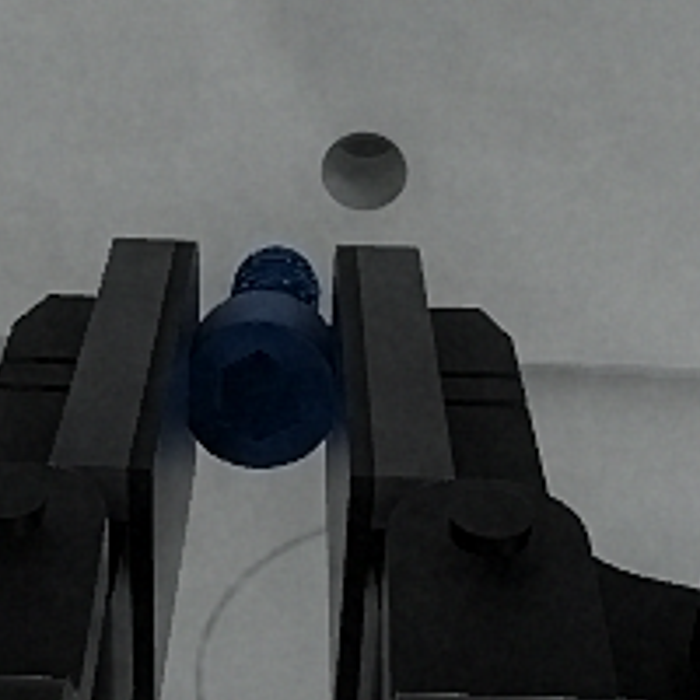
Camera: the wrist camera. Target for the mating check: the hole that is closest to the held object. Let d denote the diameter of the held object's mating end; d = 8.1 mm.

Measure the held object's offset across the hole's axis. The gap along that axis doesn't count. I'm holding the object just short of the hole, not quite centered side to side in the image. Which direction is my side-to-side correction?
Rightward.
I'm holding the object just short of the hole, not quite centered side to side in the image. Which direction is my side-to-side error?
Leftward.
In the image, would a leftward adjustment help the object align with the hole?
No
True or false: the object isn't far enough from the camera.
False
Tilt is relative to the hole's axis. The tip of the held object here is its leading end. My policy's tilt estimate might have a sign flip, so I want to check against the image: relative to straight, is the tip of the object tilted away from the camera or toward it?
The tip is tilted away from the camera.
